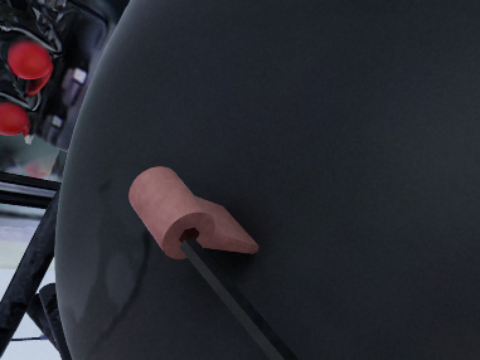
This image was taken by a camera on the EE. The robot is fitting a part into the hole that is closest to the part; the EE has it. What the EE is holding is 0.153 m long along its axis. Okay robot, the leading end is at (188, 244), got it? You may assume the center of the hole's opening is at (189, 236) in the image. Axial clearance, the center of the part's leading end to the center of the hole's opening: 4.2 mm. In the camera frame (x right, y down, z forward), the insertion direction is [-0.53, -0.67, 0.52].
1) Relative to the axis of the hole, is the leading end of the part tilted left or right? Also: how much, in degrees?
left, 2.3°
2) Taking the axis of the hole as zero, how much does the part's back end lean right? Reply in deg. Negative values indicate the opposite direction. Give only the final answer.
2.3
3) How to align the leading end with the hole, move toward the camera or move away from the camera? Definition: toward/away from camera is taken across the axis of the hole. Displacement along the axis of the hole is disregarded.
away
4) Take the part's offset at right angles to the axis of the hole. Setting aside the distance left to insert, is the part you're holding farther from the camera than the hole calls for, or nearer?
Nearer
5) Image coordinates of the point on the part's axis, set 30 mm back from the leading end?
(250, 320)
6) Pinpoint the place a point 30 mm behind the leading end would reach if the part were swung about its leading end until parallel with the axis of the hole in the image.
(246, 322)
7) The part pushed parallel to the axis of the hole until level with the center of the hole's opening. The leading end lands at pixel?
(181, 235)
